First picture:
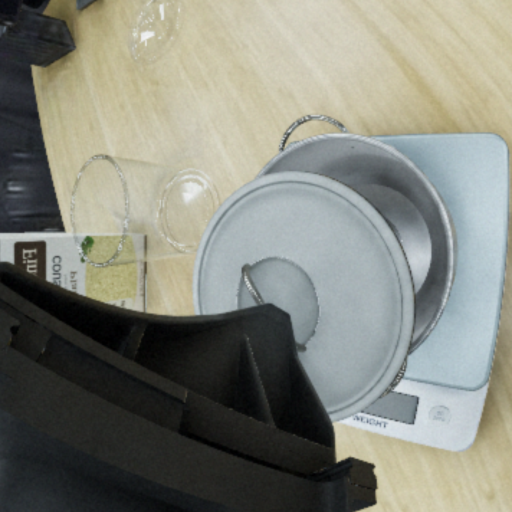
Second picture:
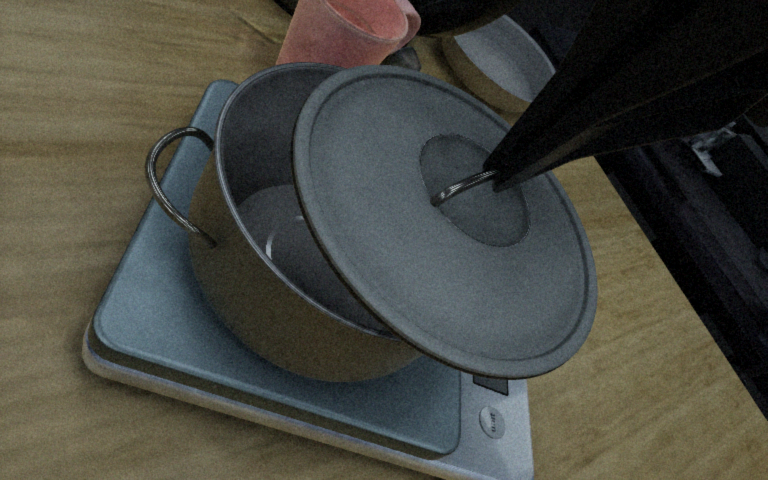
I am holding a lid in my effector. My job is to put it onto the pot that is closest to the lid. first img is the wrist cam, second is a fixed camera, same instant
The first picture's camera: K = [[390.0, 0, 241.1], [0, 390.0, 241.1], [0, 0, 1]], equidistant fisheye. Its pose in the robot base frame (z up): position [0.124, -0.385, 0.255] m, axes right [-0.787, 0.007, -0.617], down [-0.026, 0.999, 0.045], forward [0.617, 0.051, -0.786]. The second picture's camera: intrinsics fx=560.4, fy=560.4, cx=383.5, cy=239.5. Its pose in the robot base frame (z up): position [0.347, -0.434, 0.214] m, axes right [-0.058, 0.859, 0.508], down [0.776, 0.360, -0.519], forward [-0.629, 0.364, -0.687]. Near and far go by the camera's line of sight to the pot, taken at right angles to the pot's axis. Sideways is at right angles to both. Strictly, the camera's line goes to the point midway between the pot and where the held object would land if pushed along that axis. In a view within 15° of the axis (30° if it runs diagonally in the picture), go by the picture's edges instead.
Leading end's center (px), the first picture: (289, 302)
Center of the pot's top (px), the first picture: (328, 257)
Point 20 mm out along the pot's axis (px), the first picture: (309, 261)
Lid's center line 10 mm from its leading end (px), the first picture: (277, 305)
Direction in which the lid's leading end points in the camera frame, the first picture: [0.63, -0.04, 0.78]
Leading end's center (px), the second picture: (455, 207)
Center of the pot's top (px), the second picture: (382, 186)
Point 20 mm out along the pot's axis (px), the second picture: (412, 151)
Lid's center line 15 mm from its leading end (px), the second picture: (483, 182)
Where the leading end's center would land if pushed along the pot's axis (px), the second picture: (428, 233)
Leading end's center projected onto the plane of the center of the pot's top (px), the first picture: (305, 296)

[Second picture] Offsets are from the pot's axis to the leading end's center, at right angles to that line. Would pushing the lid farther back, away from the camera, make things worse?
No

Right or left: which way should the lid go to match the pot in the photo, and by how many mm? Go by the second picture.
Left, 23.9 mm

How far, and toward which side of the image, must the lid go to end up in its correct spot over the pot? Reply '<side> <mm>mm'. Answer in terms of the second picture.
left 23.9mm

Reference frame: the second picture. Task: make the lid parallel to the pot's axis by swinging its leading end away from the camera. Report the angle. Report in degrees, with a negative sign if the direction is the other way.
-1
